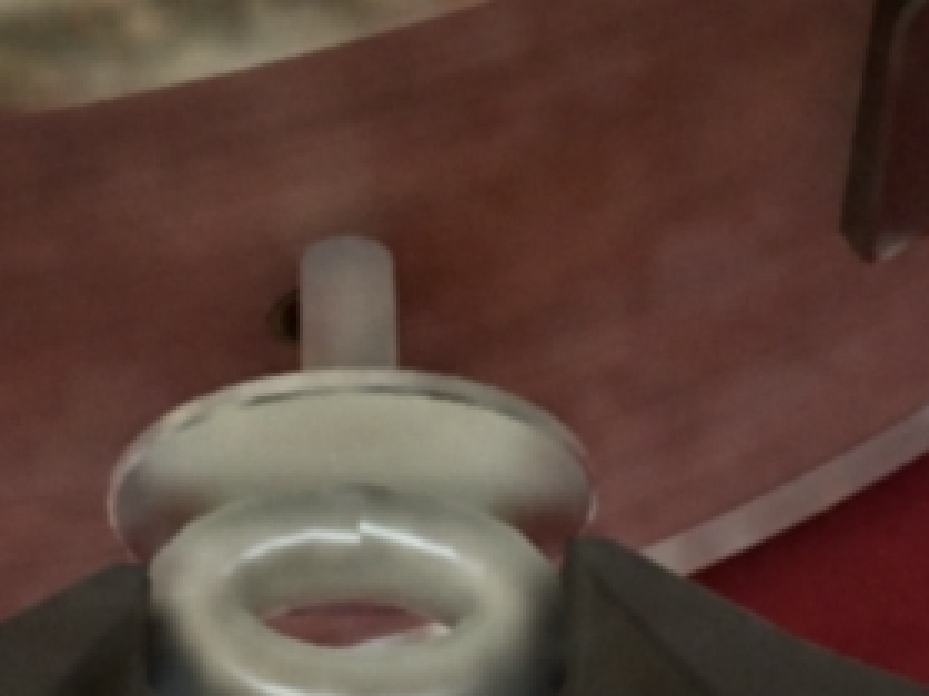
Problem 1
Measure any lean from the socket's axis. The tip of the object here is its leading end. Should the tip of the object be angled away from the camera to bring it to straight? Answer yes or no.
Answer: no
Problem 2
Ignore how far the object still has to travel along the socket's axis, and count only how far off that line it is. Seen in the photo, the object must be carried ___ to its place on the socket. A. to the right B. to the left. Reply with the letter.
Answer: B
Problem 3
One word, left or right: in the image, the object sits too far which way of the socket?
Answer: right
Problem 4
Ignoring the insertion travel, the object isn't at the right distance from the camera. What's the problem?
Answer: It's too close to the camera.
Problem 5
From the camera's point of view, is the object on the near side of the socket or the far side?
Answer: The near side.
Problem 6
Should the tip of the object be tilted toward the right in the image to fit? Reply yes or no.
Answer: no
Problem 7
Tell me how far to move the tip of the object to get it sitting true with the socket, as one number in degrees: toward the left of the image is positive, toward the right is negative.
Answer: 12.5°
